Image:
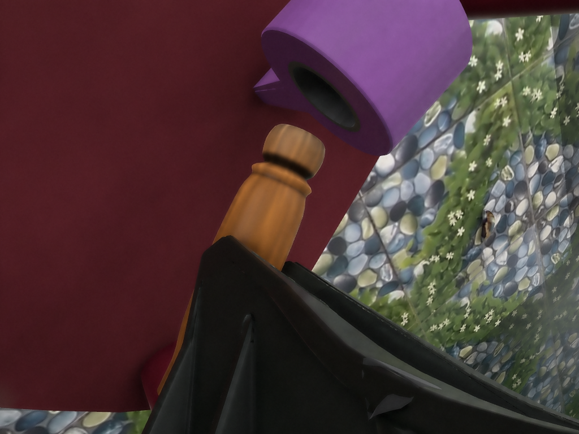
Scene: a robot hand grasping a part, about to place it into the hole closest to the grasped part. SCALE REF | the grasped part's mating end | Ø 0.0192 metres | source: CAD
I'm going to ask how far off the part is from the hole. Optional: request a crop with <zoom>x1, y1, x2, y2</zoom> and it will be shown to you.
<zoom>200, 40, 470, 310</zoom>
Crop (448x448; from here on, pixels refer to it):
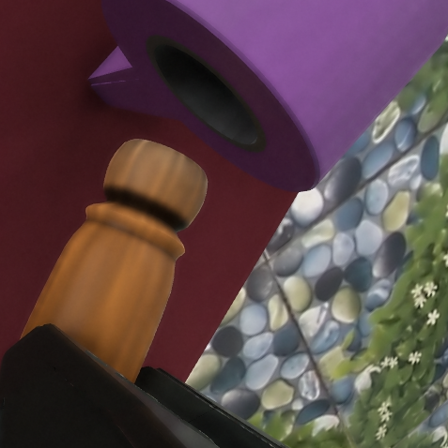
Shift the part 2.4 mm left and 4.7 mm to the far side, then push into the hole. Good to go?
No. That move goes the wrong way. Tilt the part's tail end 17° left and 7° to the far side, pivoting on its leading end. Move the part 2.4 mm left and 4.7 mm to the near side. Then slide it straight in.
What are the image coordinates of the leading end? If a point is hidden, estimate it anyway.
(167, 158)
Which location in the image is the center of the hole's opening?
(205, 96)
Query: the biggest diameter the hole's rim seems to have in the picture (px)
138 px
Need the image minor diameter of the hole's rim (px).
41 px
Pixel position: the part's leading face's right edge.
(209, 179)
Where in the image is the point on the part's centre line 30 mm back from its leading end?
(99, 309)
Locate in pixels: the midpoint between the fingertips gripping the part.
(112, 340)
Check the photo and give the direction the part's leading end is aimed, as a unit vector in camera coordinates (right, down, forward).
[0.40, -0.91, 0.11]
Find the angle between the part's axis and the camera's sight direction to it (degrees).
73°
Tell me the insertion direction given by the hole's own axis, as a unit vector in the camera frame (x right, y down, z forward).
[0.67, -0.75, 0.04]
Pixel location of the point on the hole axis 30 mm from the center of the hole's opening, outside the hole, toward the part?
(90, 223)
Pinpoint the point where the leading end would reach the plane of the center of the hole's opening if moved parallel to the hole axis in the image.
(209, 111)
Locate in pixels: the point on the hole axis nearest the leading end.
(161, 145)
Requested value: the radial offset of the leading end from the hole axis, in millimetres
5.3 mm
